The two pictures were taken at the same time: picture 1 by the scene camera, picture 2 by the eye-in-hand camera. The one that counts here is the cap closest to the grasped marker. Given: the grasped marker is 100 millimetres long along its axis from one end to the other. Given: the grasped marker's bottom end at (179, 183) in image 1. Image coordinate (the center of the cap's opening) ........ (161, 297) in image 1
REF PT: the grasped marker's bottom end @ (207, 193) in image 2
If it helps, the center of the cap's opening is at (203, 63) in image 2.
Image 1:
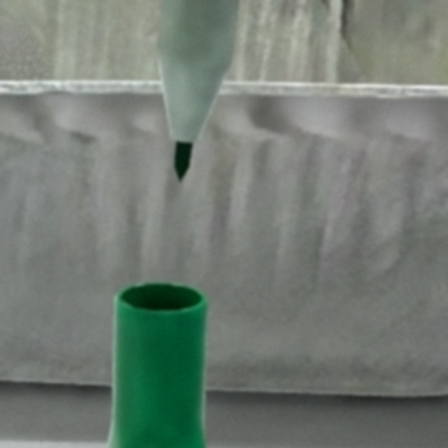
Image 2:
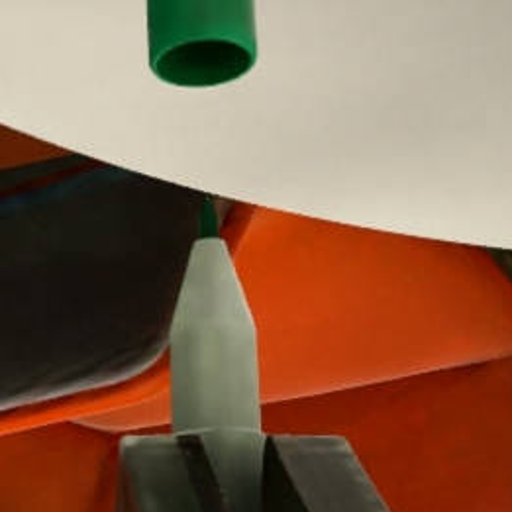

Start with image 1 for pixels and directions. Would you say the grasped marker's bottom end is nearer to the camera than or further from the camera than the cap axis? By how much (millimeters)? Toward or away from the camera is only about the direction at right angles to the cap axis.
Further, 0.9 mm

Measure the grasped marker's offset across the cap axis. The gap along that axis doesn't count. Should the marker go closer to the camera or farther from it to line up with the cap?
Closer

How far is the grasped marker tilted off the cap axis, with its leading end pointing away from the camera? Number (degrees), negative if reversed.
-3

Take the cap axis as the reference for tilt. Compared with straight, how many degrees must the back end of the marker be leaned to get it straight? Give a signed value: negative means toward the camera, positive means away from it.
-3°

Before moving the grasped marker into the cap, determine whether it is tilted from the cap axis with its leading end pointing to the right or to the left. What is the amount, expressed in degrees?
Left, 5°

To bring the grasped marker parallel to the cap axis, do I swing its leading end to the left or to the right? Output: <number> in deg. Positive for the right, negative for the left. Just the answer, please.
5

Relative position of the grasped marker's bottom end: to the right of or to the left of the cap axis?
Right

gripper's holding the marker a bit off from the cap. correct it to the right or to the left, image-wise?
to the left
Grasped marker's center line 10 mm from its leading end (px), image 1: (189, 95)
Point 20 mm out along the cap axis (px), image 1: (165, 126)
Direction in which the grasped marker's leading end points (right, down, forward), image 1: [-0.11, 0.94, 0.31]
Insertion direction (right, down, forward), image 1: [-0.02, 0.93, 0.35]
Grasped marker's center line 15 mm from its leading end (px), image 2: (212, 340)
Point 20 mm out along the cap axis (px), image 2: (212, 249)
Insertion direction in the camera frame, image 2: [0.01, -0.96, 0.27]
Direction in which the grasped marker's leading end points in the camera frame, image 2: [0.00, -0.98, 0.18]
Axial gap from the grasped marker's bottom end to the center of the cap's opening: 13.3 mm
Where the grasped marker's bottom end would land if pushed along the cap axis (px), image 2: (201, 72)
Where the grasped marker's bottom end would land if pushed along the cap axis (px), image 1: (176, 295)
